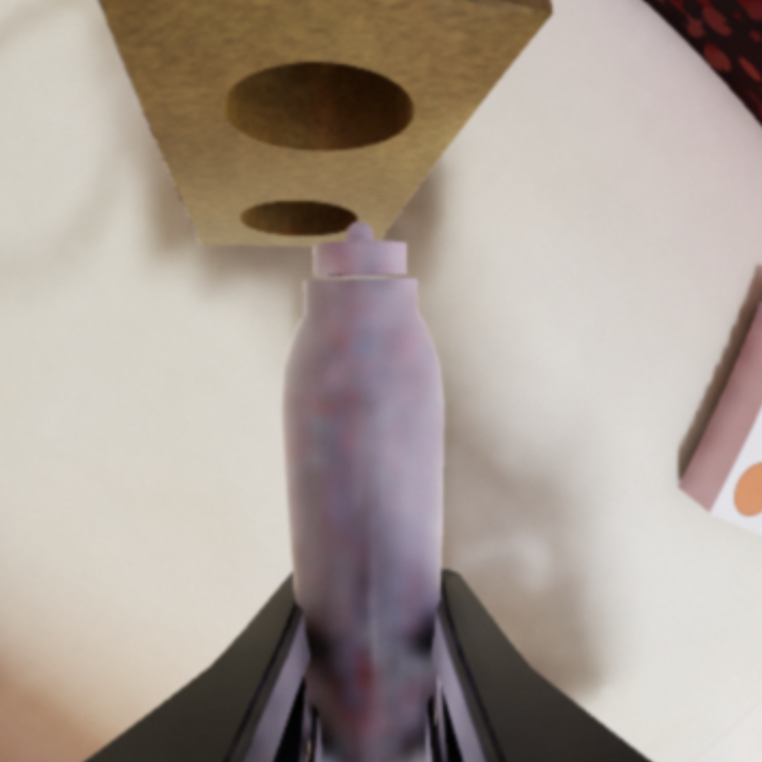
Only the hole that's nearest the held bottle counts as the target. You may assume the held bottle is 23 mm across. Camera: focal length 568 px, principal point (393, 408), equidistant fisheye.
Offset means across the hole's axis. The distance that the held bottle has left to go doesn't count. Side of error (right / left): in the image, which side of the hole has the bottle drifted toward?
Right
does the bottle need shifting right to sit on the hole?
no
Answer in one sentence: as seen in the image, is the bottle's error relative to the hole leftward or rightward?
Its error is rightward.
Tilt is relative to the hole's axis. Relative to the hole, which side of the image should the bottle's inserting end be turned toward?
Right
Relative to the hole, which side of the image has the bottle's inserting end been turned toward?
Left
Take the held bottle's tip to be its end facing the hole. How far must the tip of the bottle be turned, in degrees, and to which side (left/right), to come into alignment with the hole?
2.2 degrees, right
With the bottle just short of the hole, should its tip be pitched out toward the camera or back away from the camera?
Back away from the camera
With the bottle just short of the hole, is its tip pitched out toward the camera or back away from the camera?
Out toward the camera
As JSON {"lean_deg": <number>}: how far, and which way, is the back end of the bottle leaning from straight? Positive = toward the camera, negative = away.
{"lean_deg": -11.2}
